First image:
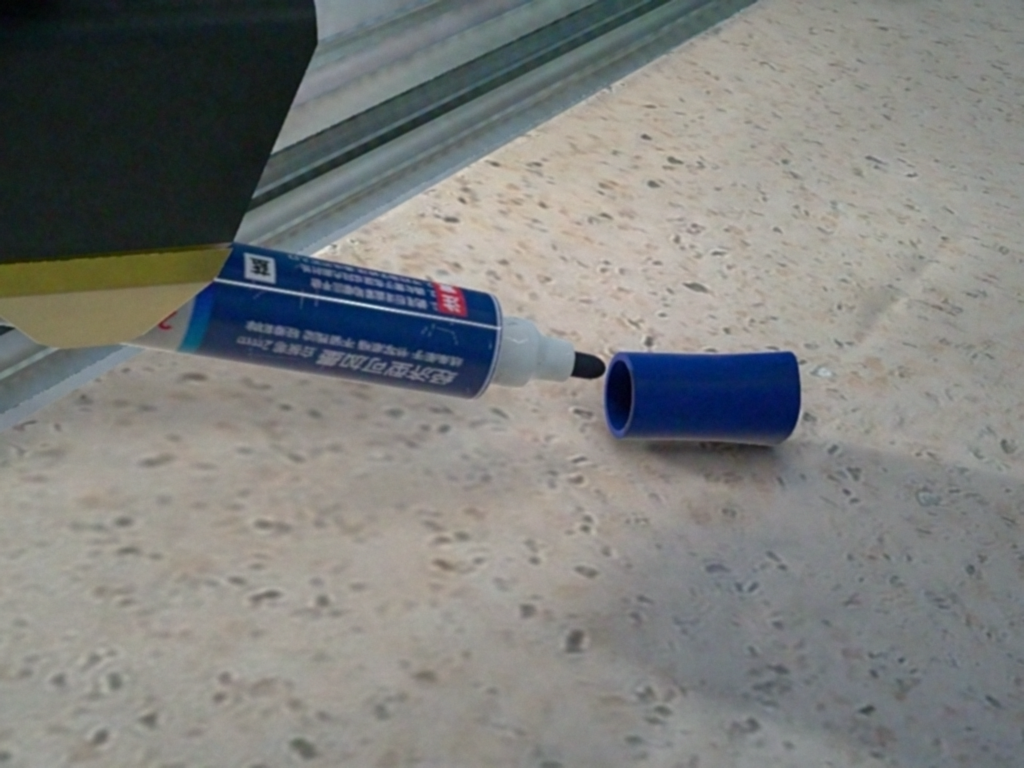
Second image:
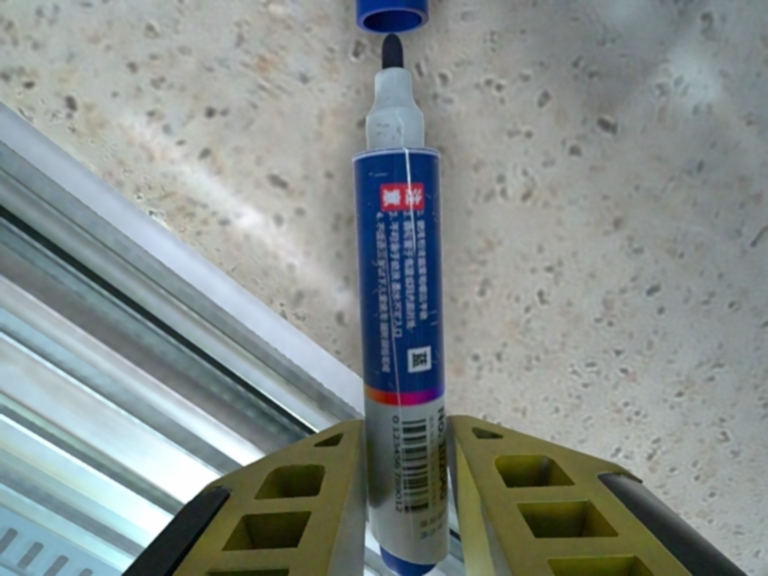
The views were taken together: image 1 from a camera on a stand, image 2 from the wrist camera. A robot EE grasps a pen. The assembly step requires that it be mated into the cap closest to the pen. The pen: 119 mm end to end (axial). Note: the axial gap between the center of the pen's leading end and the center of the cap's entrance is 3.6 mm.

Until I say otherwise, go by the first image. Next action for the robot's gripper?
Swing the pen's rear end 8 deg toward the bottom of the picture and 6 deg to the far side, pivoting on its leading end. Move the pen 4.4 mm toward the bottom of the picture and 2.5 mm to the far side. Then push it straight in.
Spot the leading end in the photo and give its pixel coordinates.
(605, 369)
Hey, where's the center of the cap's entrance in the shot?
(618, 395)
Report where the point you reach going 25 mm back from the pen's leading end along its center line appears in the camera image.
(474, 345)
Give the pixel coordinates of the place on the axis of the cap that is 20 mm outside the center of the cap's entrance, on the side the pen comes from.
(510, 392)
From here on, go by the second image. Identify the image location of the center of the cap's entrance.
(392, 22)
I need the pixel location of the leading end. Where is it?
(391, 33)
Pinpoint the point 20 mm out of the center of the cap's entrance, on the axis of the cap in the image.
(395, 124)
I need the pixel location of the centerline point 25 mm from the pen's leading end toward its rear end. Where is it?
(396, 162)
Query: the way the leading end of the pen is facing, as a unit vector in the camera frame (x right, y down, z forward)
[-0.04, -0.99, -0.15]
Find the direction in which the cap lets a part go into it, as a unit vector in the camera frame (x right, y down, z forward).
[-0.04, -0.95, -0.31]
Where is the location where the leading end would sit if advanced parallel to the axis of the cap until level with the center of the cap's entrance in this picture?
(390, 12)
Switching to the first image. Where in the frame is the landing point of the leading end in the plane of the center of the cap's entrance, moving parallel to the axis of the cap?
(624, 370)
